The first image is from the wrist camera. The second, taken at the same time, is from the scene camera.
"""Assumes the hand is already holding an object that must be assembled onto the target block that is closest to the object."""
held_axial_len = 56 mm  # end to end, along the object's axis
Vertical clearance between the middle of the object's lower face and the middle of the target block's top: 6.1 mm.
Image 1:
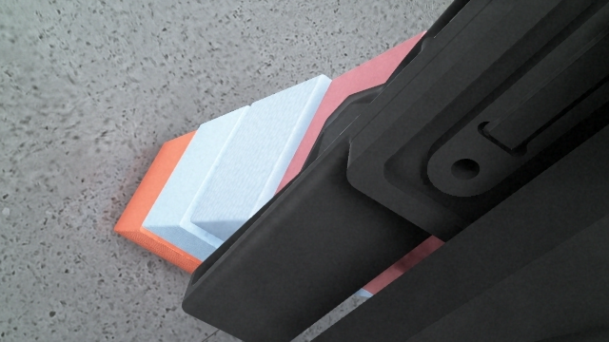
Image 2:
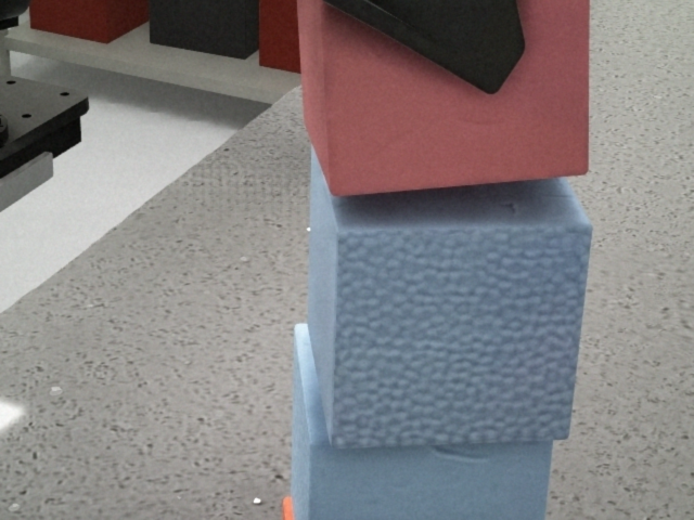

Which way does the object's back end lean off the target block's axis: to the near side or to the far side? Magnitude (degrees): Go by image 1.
7.6° to the near side
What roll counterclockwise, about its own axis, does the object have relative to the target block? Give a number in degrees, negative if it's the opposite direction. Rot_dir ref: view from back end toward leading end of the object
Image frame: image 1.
0.8
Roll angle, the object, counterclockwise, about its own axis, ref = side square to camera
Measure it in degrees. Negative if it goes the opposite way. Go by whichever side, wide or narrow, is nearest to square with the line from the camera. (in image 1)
-34.4
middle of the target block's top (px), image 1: [353, 187]
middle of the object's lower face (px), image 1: [364, 193]
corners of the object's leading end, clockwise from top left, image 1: [331, 78], [459, 162], [396, 308], [254, 230]
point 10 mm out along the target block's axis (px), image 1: [371, 185]
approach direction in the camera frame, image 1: [-0.49, 0.08, 0.87]
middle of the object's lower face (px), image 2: [438, 149]
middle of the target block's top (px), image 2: [444, 171]
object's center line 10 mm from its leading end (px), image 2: [436, 106]
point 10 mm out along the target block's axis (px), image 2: [447, 131]
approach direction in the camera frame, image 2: [-0.03, 0.89, 0.46]
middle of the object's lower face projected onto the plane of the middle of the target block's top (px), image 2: [436, 174]
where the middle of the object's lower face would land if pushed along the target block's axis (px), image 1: [353, 194]
